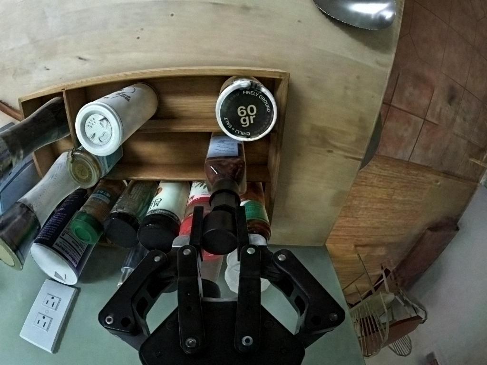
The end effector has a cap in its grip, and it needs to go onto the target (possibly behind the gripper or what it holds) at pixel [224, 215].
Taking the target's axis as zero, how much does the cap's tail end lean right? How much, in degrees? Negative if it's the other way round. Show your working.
Leading end at [219, 223]
20 mm back along its center line: [219, 242]
If it were straight, that would be at [218, 243]
The difference has a component of 1.0 px right
At about 1.46 px/mm, that's 1.0 / 1.46 = 0.7 mm
Its tail end leans asin(0.7 / 20) = 2° that way, so its leading end points left
=> 2
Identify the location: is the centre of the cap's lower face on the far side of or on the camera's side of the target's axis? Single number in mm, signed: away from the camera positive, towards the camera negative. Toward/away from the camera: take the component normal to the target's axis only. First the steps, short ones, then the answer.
Leading end at [219, 223], target at [224, 215]
Gap along the axis ≈ 5.6 mm
Pushed straight on, it lands at [219, 219]
Its miss has a component of 4.0 px away from the camera
Scale that way ≈ 0.99 px/mm
Offset = 4.0 / 0.99 = 4.0 mm
=> 4.0
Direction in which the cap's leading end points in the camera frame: [-0.08, -0.51, 0.86]
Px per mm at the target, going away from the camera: 1.0
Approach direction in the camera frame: [-0.04, -0.53, 0.85]
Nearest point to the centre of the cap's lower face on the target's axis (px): [223, 220]
